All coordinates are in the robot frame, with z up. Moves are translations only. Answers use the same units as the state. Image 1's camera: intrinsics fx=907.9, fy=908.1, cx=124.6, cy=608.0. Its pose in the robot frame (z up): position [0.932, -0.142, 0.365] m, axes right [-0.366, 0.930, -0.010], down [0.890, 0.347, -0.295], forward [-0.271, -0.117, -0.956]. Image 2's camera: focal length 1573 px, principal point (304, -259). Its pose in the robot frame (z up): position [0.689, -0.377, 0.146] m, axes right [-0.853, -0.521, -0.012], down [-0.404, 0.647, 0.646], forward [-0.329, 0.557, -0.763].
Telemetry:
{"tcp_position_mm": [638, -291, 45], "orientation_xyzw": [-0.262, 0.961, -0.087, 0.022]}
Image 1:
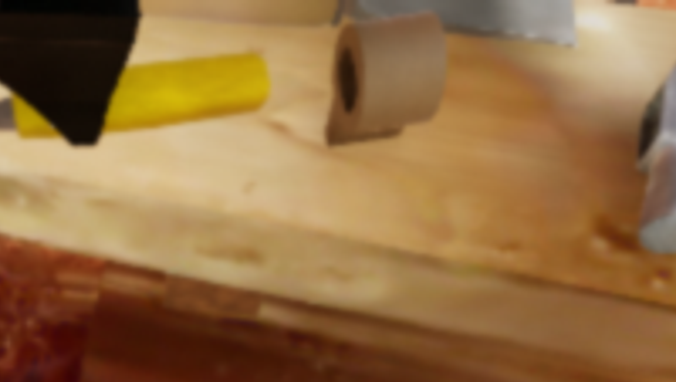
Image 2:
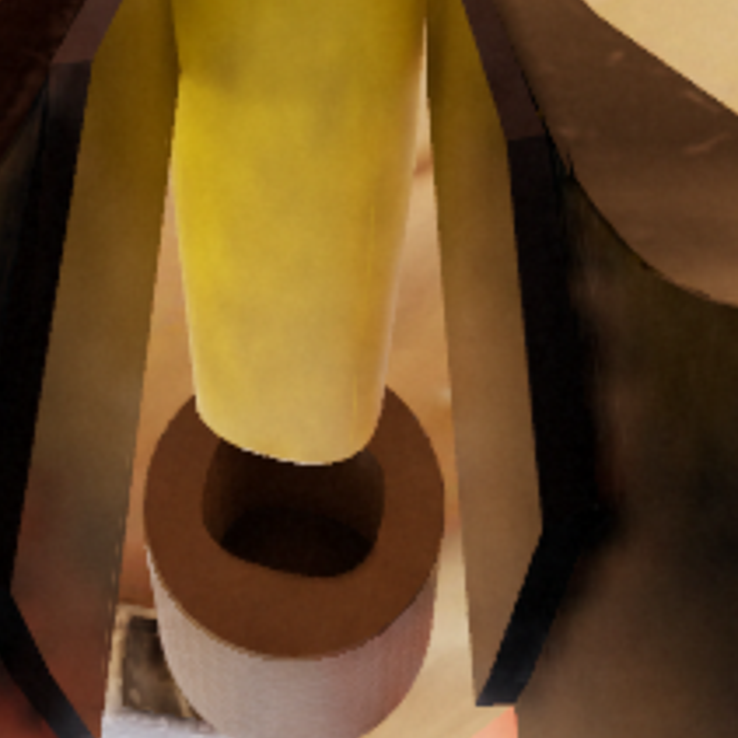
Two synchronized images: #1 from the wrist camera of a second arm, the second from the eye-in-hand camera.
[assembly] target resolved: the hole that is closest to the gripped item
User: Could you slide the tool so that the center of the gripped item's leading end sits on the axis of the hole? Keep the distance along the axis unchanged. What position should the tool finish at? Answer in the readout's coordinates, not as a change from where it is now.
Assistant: [638, -291, 39]
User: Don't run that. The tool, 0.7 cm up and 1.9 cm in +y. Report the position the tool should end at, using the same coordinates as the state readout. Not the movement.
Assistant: [638, -272, 52]
